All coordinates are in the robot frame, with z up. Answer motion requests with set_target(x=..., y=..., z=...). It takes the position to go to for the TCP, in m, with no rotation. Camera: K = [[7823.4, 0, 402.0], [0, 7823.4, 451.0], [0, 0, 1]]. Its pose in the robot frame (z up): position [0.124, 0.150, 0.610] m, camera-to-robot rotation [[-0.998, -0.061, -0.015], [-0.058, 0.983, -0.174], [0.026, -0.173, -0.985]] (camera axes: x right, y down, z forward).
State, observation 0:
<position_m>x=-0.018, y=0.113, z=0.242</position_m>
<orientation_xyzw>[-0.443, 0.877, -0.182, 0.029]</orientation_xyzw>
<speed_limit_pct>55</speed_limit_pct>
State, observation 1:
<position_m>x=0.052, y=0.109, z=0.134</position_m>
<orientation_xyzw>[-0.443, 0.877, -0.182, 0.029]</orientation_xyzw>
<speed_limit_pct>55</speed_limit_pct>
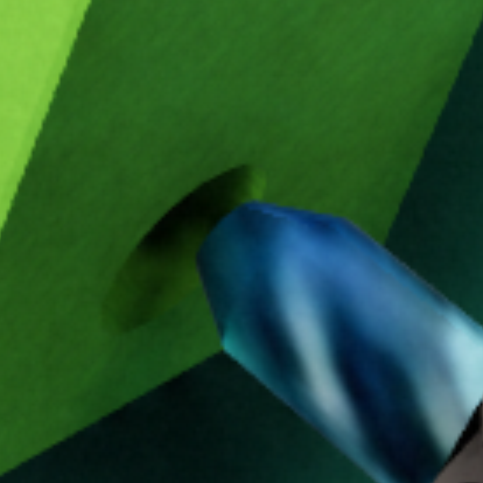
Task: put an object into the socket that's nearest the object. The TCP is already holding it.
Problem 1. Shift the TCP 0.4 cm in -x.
set_target(x=0.048, y=0.109, z=0.134)

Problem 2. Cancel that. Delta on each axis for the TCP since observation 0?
x=0.070, y=-0.004, z=-0.108

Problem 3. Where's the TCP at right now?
x=0.052, y=0.109, z=0.134

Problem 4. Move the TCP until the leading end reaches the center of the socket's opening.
set_target(x=0.055, y=0.109, z=0.130)
